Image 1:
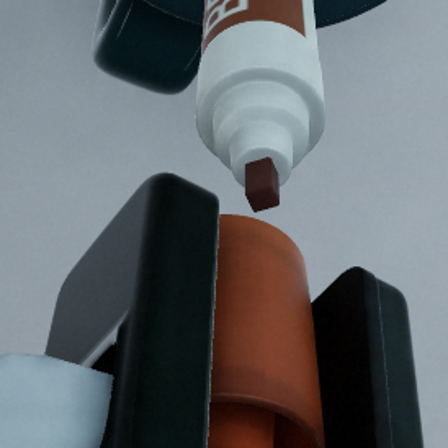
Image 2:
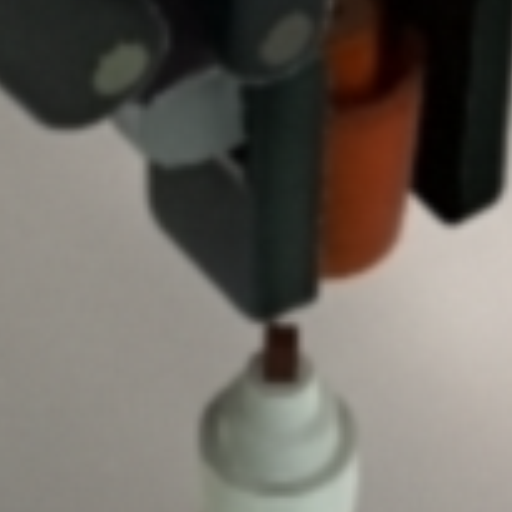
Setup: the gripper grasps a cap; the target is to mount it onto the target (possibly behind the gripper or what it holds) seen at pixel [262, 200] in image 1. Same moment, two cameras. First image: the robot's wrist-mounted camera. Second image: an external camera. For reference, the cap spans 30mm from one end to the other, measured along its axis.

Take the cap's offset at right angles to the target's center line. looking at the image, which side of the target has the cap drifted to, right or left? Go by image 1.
left
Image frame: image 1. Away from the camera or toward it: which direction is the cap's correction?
Away from the camera.
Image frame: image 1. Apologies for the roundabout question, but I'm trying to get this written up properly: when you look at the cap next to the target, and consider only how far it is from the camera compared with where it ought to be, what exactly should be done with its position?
Move it farther from the camera
